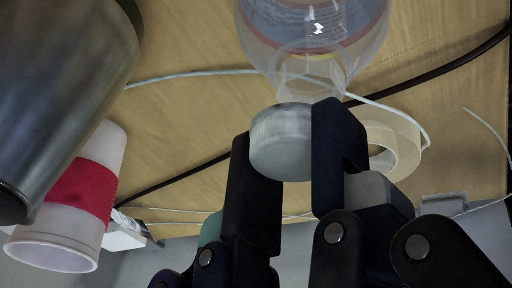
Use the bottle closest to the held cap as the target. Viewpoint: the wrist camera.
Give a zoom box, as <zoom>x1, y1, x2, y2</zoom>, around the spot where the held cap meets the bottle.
<zoom>220, 0, 380, 160</zoom>
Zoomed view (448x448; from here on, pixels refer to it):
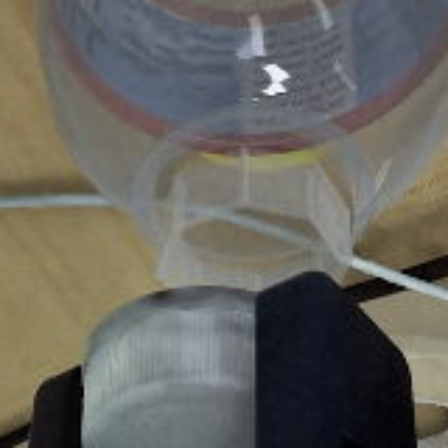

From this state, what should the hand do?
Move the held cap 5.2 mm right and 3.1 mm to the near side. Then guide it straight on.

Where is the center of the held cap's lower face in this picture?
(206, 365)

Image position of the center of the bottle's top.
(251, 268)

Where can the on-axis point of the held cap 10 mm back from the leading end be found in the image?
(204, 436)

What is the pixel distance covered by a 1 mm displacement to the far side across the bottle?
5.6

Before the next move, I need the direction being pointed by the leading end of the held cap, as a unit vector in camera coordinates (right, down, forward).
[0.07, -0.82, 0.56]

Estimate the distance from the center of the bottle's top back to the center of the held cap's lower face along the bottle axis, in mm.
12.5

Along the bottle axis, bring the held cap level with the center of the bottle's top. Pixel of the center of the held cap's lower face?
(208, 285)

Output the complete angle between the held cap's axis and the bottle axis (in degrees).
1.2
